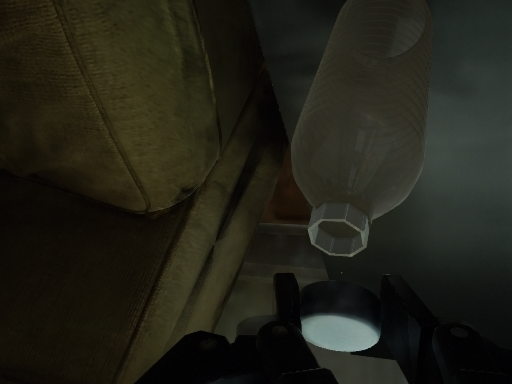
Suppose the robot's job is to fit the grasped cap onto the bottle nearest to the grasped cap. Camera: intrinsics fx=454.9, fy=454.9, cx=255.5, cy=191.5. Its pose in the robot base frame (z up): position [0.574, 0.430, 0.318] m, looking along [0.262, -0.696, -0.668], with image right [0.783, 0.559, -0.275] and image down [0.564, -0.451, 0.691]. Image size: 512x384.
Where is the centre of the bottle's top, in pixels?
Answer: (336,238)

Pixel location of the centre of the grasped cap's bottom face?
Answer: (339,301)

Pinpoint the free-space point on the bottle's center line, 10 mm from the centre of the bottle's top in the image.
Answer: (332,257)

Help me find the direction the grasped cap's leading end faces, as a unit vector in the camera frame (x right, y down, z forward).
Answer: [0.21, -0.74, 0.64]

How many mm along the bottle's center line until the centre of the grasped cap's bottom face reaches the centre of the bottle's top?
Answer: 28 mm

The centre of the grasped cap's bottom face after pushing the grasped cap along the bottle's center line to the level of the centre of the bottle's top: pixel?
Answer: (349,243)

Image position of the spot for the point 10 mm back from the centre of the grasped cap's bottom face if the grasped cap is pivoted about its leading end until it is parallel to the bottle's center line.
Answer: (334,325)

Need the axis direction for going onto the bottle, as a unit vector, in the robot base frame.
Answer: [0.00, 0.00, -1.00]

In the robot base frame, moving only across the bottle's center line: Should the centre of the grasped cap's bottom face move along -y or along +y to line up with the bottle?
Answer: -y

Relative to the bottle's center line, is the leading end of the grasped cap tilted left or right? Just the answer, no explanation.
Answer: left

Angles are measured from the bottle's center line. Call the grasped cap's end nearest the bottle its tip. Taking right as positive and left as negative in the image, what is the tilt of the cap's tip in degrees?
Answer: -4°

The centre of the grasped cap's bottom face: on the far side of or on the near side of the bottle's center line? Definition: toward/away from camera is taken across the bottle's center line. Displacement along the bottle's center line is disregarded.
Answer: far side
